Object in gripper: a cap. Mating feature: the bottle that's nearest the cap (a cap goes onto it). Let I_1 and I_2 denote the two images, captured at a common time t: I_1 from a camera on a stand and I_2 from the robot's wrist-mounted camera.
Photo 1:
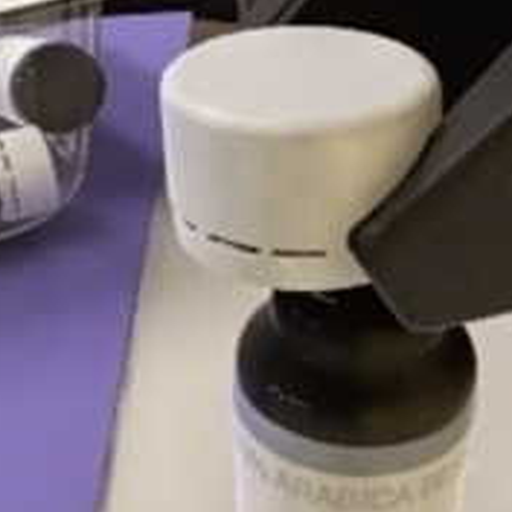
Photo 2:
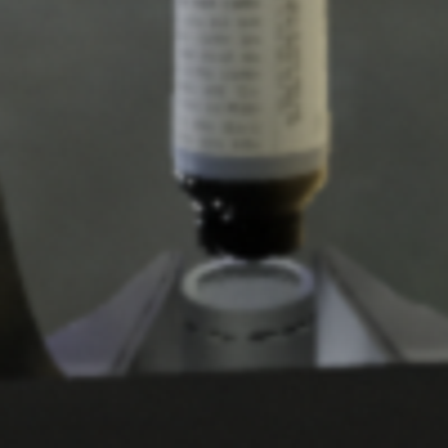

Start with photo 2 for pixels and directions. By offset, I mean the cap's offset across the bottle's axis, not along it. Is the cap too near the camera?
No
